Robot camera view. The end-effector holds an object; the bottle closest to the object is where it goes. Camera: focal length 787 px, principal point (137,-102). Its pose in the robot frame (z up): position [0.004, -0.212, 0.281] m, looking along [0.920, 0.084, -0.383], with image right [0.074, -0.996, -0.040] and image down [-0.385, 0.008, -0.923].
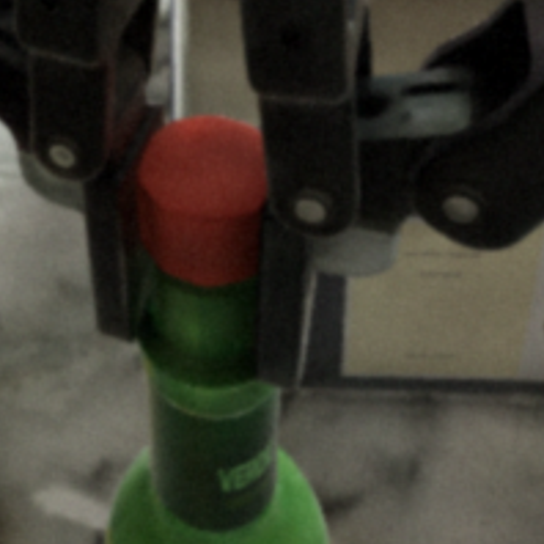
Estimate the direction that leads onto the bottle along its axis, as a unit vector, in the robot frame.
[0.00, 0.00, -1.00]
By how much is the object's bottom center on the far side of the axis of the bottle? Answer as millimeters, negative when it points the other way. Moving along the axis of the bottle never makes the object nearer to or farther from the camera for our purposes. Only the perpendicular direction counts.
+0.4
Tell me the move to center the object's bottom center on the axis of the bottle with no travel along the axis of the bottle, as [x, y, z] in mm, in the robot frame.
[-0.4, -0.2, 0.0]
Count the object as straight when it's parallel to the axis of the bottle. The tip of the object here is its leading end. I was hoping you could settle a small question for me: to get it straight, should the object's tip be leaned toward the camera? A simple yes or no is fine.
Yes
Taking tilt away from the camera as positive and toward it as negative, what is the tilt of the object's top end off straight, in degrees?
-4°
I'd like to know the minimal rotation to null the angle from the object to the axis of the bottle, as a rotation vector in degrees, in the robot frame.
[1, 4, 0]
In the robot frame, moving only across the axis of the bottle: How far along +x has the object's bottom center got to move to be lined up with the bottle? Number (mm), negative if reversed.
-0.4
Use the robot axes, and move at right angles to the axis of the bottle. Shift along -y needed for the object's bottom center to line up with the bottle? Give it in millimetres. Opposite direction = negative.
+0.2
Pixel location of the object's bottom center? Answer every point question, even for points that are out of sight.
(209,226)
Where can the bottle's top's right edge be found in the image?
(271,249)
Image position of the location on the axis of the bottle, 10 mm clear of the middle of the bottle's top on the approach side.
(210,201)
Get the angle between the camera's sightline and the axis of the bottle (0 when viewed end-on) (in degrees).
44
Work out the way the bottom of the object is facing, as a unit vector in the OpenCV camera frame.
[0.06, 0.89, 0.45]
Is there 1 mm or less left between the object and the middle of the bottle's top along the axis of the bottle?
no
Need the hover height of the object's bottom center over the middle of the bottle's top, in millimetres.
4.3
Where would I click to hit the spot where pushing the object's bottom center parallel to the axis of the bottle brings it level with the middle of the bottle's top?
(209,245)
